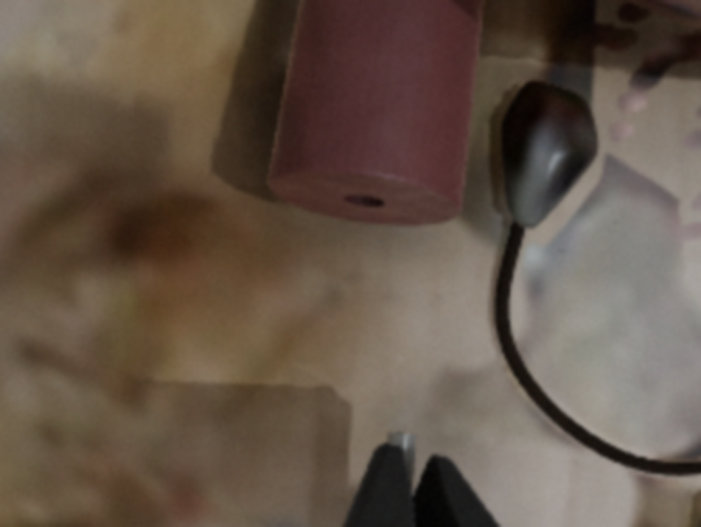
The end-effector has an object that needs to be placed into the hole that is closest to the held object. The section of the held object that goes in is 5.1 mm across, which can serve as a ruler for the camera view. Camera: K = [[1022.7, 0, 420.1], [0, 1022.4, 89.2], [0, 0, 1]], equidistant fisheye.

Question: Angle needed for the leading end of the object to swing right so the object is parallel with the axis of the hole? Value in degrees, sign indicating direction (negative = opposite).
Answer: +2
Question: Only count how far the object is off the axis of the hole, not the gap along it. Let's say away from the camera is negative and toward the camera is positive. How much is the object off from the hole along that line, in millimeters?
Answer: -7 mm
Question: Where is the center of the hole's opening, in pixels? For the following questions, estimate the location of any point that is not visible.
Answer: (363, 201)
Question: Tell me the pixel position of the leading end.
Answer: (402, 433)
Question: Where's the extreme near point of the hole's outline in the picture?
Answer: (363, 195)
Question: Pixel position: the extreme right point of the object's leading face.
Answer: (416, 434)
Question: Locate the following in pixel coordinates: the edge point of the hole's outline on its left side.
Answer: (343, 198)
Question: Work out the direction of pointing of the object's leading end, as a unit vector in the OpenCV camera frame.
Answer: [0.09, -0.95, 0.31]
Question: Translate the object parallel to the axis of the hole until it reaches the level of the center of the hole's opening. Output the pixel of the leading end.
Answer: (428, 221)
